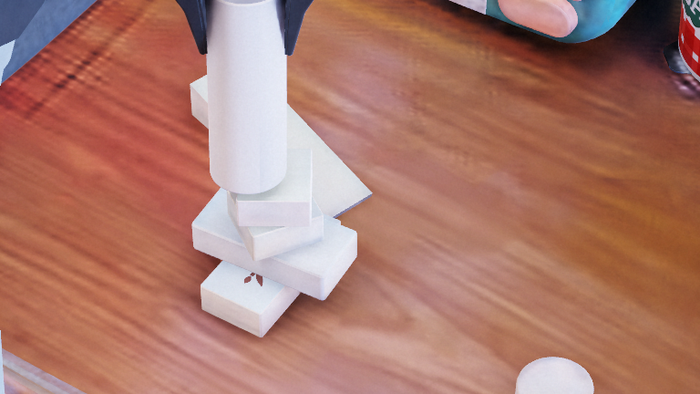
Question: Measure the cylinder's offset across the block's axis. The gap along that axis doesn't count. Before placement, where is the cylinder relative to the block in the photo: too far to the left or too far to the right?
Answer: It's too far to the left.
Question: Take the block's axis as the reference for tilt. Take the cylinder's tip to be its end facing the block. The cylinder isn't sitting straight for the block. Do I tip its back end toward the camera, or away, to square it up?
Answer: Toward
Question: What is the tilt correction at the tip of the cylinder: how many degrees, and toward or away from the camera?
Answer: 5.1° away from the camera
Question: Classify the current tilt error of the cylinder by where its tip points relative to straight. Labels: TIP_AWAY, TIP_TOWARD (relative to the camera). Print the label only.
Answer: TIP_TOWARD
